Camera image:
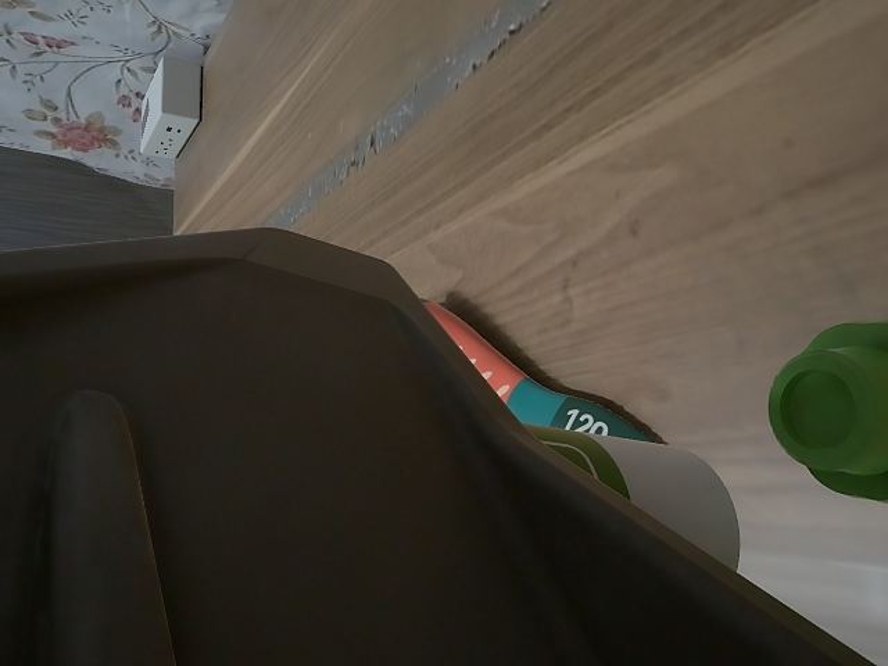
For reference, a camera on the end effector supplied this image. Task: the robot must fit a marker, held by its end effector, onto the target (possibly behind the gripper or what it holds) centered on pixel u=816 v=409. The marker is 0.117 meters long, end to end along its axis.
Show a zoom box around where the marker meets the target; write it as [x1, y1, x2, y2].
[408, 186, 888, 666]
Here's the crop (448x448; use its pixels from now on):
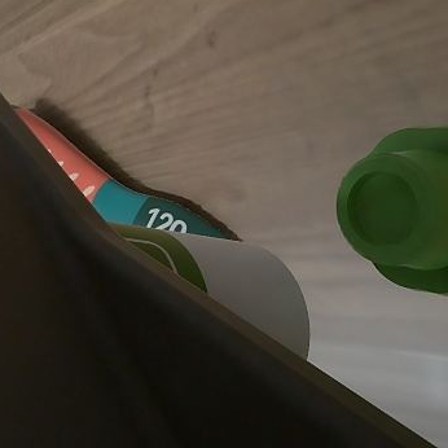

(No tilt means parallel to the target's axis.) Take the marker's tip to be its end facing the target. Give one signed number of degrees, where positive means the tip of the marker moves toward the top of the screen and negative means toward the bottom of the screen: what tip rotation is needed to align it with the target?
7

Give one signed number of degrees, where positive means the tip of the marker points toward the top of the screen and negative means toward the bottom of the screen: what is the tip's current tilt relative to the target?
-7

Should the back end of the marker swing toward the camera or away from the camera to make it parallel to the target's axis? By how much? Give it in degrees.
away, 4°

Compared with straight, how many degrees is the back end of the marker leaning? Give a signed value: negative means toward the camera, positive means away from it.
-4°

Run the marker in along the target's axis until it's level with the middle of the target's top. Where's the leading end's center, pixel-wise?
(274, 321)

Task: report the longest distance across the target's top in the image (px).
116 px

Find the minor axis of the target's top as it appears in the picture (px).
105 px

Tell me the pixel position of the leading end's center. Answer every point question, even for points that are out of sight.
(240, 325)

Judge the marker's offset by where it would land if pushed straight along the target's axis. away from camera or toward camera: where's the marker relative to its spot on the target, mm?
away from camera, 14.4 mm

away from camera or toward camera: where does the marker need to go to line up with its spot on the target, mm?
toward camera, 14.4 mm

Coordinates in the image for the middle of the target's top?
(380, 208)

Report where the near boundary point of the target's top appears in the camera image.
(437, 200)

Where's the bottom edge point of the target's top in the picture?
(390, 266)

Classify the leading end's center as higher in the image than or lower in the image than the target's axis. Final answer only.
lower

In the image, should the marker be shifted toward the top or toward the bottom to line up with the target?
Toward the top

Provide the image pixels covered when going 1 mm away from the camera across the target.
9.9

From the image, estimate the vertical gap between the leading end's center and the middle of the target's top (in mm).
5.1 mm
